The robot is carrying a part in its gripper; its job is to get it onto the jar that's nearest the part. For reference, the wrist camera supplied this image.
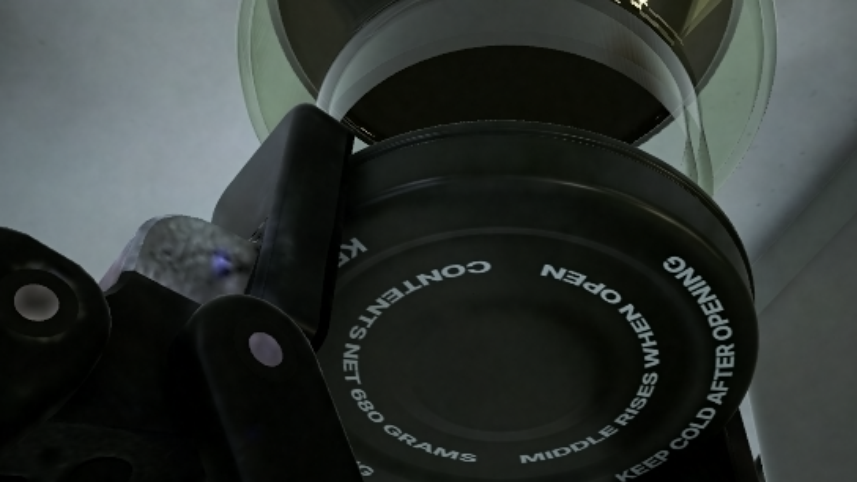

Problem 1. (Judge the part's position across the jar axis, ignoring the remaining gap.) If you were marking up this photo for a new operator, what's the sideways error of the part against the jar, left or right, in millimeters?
Left, 1 mm

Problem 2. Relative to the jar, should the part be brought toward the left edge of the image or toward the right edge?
It should be brought toward the right edge.

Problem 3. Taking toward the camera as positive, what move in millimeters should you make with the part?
3 mm

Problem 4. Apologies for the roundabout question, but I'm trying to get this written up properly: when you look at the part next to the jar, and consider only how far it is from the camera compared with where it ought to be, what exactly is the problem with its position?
It's too far from the camera

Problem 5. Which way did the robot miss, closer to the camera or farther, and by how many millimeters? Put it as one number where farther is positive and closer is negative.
+3 mm
